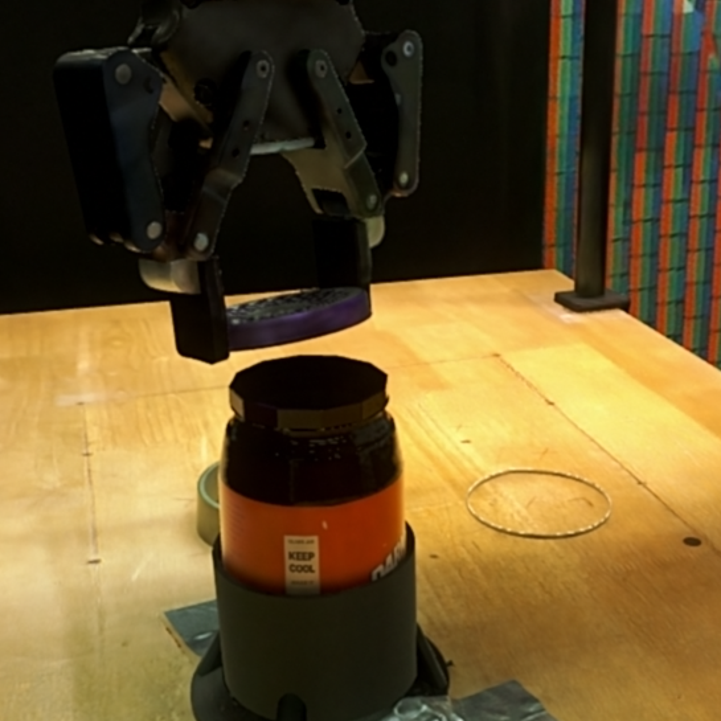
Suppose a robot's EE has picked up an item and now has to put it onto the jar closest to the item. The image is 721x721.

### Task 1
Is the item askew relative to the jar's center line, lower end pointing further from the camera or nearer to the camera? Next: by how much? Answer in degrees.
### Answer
9.3° nearer
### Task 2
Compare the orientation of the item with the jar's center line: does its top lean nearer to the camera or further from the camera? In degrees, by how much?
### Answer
9.3° further
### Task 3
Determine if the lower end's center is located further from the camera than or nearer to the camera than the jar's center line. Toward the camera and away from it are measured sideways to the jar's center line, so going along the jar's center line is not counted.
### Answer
nearer
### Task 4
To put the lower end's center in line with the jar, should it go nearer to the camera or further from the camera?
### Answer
further
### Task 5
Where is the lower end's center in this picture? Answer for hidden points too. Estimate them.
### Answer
[282, 330]
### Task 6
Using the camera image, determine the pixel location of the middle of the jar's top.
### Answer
[309, 380]
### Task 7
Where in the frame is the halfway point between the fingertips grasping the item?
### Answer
[280, 352]
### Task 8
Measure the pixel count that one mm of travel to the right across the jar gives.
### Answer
2.7
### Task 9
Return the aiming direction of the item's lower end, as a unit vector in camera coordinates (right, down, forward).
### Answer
[0.17, 0.97, 0.18]
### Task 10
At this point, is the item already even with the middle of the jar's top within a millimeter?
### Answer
no
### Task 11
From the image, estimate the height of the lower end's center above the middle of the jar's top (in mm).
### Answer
22.1
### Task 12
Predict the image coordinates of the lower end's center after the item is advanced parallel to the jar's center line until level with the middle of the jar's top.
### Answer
[284, 388]
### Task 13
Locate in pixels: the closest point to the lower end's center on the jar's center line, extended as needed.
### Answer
[307, 323]
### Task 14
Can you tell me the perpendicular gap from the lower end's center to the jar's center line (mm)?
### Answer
11.8
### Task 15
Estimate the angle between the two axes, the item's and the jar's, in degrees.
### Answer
12.6
